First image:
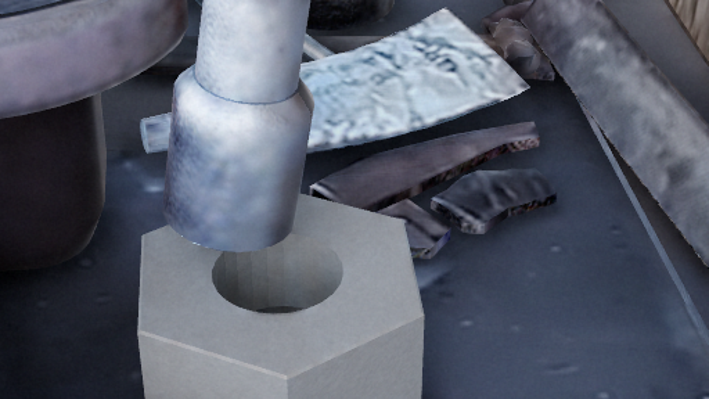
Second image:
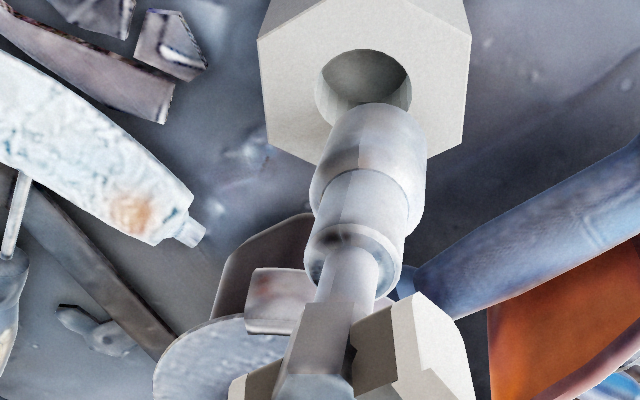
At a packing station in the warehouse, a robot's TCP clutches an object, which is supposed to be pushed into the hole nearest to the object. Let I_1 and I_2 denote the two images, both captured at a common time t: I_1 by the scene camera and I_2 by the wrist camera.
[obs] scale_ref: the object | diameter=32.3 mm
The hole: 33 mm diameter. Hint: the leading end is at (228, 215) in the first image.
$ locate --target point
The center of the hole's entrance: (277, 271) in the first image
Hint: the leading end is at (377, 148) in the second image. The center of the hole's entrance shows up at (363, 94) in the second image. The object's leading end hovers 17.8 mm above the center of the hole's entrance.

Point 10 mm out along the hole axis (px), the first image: (276, 239)
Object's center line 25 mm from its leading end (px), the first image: (240, 127)
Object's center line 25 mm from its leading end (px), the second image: (369, 185)
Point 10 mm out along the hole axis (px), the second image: (362, 109)
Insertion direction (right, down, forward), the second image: [0.08, -0.61, 0.79]
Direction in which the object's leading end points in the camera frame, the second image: [0.17, -0.50, 0.85]
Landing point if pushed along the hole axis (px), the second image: (377, 120)
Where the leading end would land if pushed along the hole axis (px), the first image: (232, 272)
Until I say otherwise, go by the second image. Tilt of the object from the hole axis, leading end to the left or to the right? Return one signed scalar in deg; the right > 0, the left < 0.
5
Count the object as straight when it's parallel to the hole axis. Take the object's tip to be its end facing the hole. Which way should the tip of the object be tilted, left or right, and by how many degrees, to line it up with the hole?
Left, 5 degrees
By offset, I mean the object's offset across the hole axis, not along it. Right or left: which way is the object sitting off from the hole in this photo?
right
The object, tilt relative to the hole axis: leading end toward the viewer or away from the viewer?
Away
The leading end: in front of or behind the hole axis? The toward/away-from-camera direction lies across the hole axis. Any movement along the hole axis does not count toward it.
Behind
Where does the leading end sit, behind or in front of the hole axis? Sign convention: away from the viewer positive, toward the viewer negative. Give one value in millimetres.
10
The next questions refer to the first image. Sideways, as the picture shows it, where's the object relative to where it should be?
Too far left
